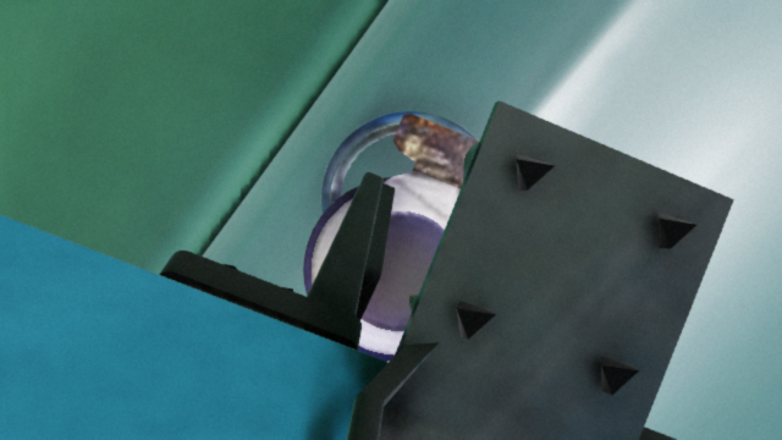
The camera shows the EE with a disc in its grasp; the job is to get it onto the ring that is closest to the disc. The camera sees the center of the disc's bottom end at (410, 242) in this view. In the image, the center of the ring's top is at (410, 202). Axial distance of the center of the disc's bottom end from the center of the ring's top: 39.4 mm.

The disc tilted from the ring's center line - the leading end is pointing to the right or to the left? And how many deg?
1.2° left

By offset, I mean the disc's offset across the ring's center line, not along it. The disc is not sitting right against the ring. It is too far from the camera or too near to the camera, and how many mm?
Too near to the camera, by 4 mm.

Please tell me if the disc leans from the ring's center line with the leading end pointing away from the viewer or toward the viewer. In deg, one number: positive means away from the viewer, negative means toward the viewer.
7.5

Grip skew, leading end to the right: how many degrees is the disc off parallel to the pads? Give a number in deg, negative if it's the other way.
0.0

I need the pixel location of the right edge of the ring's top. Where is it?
(500, 194)

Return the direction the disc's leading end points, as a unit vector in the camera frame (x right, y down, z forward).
[-0.02, -0.22, 0.98]

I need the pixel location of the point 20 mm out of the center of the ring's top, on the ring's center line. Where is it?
(413, 228)

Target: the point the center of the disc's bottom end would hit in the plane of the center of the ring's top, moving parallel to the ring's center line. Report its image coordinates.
(406, 188)

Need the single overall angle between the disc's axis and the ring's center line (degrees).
7.5
